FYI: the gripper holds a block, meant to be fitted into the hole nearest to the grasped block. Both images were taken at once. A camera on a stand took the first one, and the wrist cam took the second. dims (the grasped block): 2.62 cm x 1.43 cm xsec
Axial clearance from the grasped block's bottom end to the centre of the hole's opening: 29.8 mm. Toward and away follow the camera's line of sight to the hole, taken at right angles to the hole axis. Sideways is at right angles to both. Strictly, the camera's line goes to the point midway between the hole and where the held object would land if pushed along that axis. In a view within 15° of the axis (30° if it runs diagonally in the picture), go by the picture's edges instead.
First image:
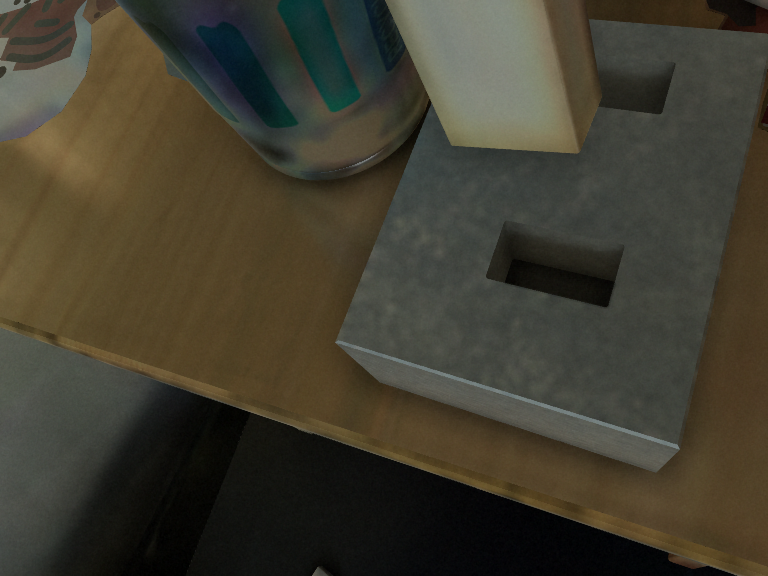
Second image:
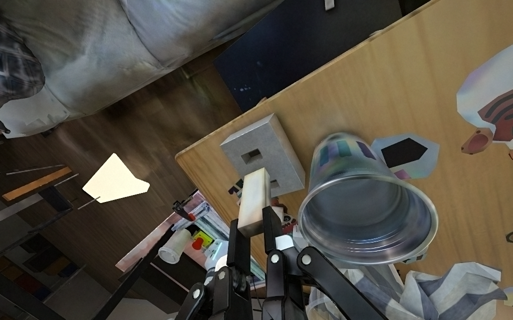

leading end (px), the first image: (524, 122)
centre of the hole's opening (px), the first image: (553, 261)
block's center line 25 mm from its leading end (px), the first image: (489, 12)
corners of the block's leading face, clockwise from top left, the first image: (476, 94), (603, 96), (579, 155), (450, 147)
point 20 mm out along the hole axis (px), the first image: (551, 219)
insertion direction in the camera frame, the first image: [0.26, 0.37, 0.89]
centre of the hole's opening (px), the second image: (251, 156)
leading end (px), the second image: (257, 176)
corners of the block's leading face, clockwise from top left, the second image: (244, 175), (264, 166), (270, 176), (250, 184)
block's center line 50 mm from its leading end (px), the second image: (255, 206)
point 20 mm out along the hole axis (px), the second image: (247, 164)
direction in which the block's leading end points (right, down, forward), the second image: [0.03, -0.49, 0.87]
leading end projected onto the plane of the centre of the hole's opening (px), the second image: (262, 163)
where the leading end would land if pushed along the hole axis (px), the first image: (532, 199)

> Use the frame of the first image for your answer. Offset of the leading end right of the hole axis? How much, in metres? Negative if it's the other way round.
-0.0034

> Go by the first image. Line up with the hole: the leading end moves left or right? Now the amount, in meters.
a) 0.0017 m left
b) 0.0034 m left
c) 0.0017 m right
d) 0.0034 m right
d

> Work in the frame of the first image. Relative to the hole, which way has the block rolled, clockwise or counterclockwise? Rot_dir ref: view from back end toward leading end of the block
clockwise

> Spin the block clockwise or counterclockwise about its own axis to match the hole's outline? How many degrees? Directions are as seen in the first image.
counterclockwise, 1.8 degrees

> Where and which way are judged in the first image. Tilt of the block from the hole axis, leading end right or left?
right

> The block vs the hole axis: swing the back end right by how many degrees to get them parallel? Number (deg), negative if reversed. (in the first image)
8.2

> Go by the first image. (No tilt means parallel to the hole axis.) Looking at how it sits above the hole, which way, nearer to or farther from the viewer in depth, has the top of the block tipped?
Away from the viewer

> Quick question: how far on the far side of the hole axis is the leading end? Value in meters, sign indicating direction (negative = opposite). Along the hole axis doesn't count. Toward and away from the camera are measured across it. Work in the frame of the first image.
0.0164

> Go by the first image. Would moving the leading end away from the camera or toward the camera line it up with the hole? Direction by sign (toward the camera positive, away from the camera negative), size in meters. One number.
0.0164
